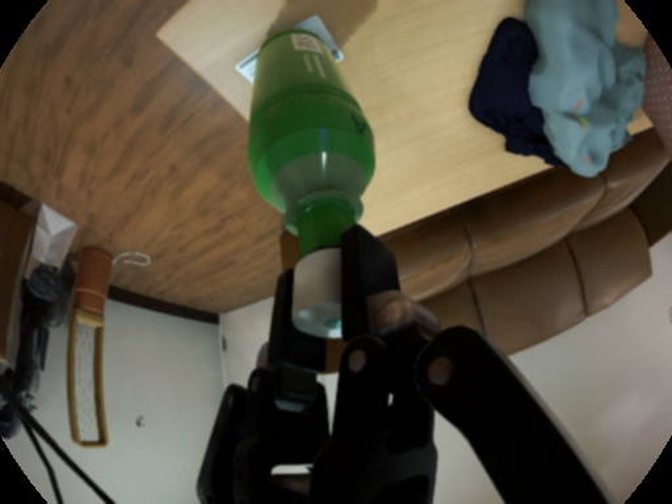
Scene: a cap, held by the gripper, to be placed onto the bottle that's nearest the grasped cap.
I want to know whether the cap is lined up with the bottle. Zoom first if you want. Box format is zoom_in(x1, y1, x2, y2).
zoom_in(270, 190, 420, 340)
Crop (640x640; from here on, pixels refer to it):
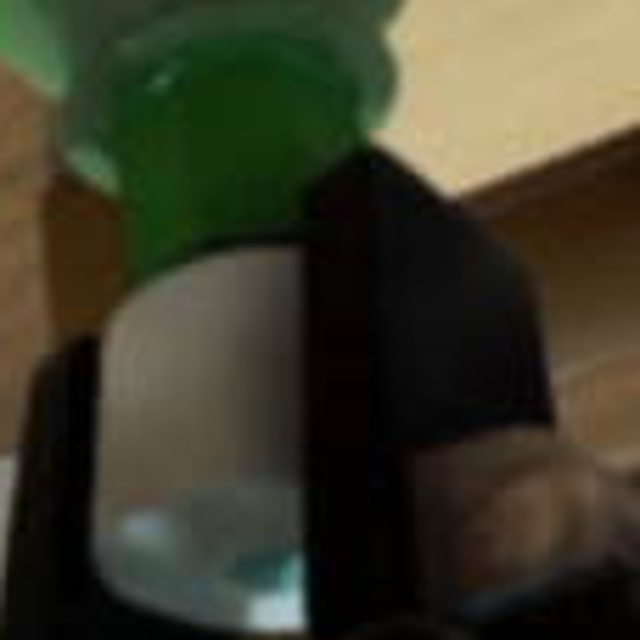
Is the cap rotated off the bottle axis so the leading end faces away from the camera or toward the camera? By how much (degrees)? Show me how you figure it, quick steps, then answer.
If it were straight, the cap would be seen about 68° from end-on
It's seen about 56° from end-on
Its tail end leans 68 - 56 = 12° toward the camera, so its leading end points away from the camera
So: Away, 12°
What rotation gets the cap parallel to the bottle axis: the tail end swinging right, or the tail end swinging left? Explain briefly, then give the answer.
Leading end at (276, 350)
20 mm back along its center line: (285, 563)
If it were straight, that would be at (322, 573)
The difference has a component of 32.9 px left
At about 12.62 px/mm, that's 32.9 / 12.62 = 2.6 mm
Its tail end leans asin(2.6 / 20) = 7° that way, so its leading end points right
So: Right
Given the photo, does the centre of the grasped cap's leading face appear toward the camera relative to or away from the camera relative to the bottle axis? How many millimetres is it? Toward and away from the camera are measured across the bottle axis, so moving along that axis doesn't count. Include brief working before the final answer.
Leading end at (276, 350), bottle at (265, 289)
Gap along the axis ≈ 6.1 mm
Pushed straight on, it lands at (263, 288)
Its miss has a component of 1.4 px toward the camera
Scale that way ≈ 4.81 px/mm
Offset = 1.4 / 4.81 = 0.3 mm
So: Toward, 0.3 mm
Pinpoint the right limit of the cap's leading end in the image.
(448, 334)
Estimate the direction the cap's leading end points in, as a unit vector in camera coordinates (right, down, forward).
[-0.04, -0.78, 0.62]
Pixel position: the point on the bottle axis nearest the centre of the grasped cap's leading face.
(278, 351)
